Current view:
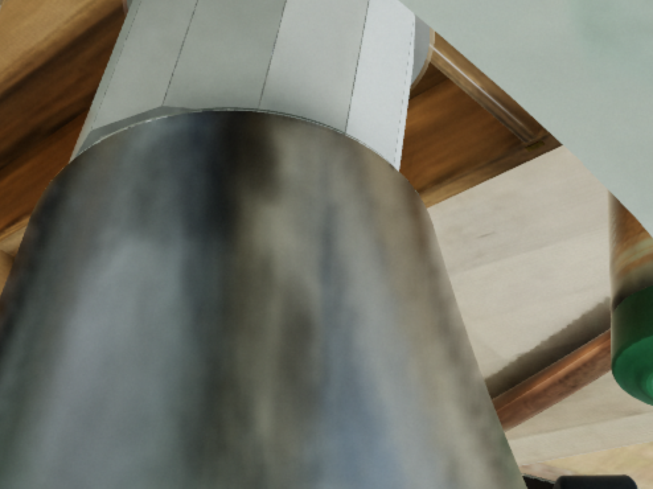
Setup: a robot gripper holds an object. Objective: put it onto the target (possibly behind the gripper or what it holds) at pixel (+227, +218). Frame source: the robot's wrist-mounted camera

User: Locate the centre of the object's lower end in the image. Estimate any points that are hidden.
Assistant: (233, 264)

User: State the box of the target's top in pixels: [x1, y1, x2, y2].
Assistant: [64, 108, 389, 308]

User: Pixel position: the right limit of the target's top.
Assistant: (387, 257)

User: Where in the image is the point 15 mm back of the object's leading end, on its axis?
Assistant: (230, 365)

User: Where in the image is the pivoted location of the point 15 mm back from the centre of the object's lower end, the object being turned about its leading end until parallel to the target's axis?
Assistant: (206, 377)

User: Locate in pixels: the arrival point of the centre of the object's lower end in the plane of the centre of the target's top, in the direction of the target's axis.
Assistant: (250, 196)

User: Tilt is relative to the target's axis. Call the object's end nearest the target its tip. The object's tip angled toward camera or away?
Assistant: away

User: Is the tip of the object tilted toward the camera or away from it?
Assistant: away

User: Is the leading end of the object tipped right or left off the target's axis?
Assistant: Left

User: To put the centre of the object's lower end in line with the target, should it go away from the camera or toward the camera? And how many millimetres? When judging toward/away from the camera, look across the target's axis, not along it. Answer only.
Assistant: 6.0 mm away

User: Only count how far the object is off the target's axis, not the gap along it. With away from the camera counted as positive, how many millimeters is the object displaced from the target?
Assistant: -6.0 mm

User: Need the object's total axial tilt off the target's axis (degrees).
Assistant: 14
